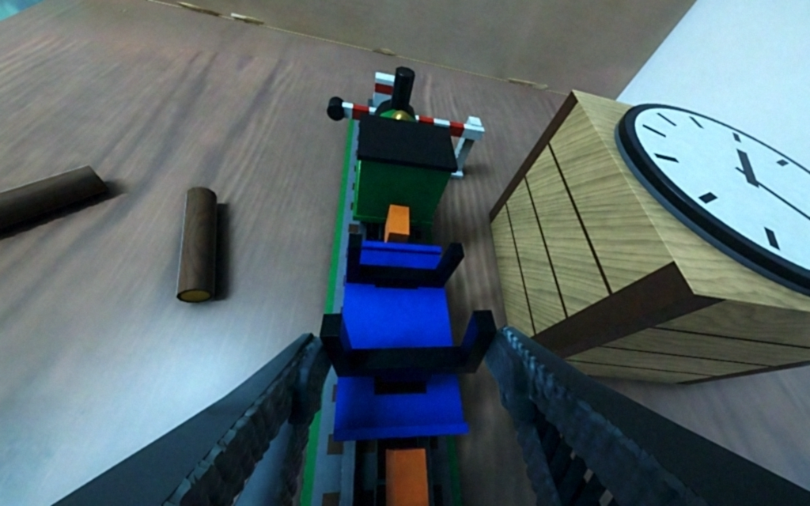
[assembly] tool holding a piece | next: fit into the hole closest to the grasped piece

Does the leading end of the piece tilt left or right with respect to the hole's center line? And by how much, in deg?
11° right
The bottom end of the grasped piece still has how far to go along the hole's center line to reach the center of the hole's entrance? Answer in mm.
Unclear from nearly end-on: probably 3 to 18 mm. A side view would help.
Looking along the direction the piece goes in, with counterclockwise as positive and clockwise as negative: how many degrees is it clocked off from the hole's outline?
-2°
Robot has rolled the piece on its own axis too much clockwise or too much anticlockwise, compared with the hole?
clockwise
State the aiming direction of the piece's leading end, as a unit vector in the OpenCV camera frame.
[-0.01, 0.69, 0.73]
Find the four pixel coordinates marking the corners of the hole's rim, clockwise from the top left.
[376, 368], [422, 368], [424, 390], [376, 392]
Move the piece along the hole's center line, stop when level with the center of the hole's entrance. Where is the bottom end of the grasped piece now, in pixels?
[401, 378]
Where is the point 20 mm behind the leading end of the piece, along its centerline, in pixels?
[407, 353]
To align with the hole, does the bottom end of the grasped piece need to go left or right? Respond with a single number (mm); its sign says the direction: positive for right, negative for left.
0
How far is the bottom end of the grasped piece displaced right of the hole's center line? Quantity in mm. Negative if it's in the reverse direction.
0
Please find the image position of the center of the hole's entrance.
[400, 379]
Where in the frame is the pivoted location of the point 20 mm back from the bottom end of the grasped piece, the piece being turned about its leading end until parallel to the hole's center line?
[417, 362]
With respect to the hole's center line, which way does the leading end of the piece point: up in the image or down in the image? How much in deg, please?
9° down
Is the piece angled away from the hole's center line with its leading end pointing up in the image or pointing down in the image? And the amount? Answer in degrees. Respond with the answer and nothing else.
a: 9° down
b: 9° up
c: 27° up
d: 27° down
a
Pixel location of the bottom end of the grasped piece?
[406, 373]
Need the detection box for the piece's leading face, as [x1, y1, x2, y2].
[383, 364, 430, 383]
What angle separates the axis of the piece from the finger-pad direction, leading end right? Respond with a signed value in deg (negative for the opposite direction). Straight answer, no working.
0
